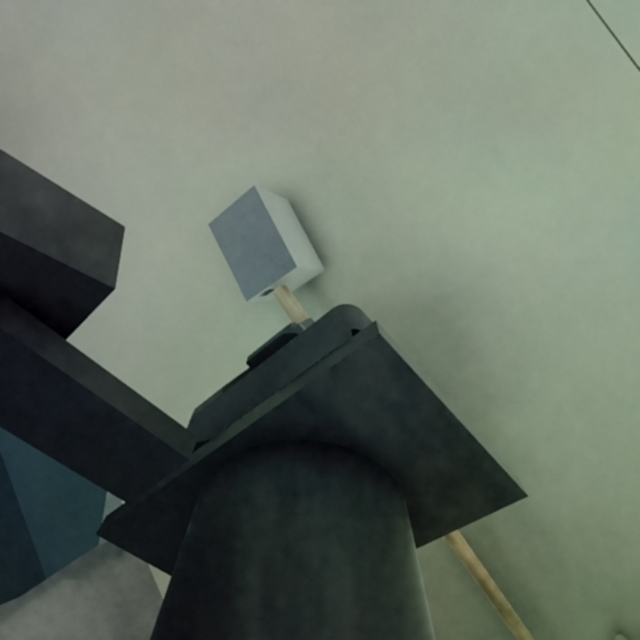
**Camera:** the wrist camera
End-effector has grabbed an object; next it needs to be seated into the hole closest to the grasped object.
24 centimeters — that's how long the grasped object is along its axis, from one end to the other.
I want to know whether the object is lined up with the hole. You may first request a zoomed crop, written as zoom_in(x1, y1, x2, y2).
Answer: zoom_in(210, 250, 310, 350)
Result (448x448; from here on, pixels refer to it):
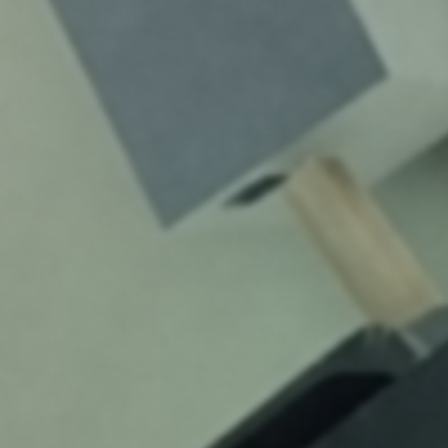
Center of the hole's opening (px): (255, 191)
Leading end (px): (307, 173)
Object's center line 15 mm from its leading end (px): (379, 275)
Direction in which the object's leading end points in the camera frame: [-0.57, -0.81, 0.15]
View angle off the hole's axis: 75.0 deg
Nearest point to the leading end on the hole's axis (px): (264, 208)
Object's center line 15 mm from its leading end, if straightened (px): (364, 285)
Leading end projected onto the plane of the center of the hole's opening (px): (298, 156)
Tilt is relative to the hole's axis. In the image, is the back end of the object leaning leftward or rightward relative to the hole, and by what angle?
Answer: Rightward, 7.8°
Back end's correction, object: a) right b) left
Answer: b
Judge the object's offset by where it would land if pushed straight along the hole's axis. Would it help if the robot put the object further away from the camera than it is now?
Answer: Yes
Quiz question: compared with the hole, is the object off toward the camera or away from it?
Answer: Toward it
